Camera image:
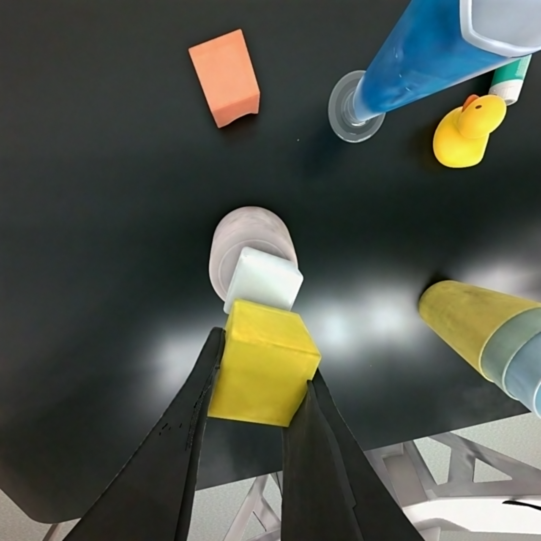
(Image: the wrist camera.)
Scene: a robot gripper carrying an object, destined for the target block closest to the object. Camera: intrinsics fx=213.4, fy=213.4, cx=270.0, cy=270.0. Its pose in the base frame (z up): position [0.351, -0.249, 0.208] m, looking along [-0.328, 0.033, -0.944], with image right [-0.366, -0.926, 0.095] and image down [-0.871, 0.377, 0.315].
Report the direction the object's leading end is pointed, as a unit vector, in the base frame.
[-0.03, 0.04, -1.00]
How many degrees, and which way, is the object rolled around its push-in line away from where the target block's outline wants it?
2° counterclockwise.
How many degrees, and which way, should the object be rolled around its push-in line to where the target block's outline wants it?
2° clockwise.
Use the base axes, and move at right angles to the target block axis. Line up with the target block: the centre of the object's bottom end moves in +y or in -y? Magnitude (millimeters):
-y, 11.0 mm
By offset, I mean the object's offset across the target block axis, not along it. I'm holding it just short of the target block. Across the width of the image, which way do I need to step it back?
To the right.
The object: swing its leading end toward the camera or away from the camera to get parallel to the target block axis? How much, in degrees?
Toward, 3°
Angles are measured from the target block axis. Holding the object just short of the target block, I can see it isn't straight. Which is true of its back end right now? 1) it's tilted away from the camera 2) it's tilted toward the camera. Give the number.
2
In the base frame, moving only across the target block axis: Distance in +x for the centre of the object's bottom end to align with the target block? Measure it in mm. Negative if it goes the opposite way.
17.9
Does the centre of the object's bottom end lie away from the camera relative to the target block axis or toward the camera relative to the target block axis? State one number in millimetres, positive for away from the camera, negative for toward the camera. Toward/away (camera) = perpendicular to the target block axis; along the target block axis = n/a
20.4
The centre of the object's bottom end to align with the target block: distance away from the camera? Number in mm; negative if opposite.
-20.4
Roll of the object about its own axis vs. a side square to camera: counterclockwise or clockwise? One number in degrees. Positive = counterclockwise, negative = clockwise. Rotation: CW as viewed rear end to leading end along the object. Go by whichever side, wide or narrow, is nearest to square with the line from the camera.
-23
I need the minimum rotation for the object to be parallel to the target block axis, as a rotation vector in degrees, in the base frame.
[-3, -2, 0]
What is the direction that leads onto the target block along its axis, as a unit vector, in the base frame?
[0.00, 0.00, -1.00]
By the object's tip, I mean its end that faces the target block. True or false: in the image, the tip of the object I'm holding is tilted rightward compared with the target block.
False
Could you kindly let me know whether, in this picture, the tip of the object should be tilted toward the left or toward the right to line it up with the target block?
The tip should be tilted toward the right.
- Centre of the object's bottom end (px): (257, 335)
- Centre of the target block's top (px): (263, 296)
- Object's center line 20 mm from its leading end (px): (260, 361)
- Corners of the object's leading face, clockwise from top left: (234, 297), (299, 313), (277, 369), (215, 357)
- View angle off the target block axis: 26°
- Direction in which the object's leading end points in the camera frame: [-0.12, -0.27, 0.96]
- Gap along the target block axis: 3.1 mm
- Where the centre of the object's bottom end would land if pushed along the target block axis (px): (257, 331)
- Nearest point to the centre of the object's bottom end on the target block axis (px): (264, 298)
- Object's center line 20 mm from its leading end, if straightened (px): (259, 363)
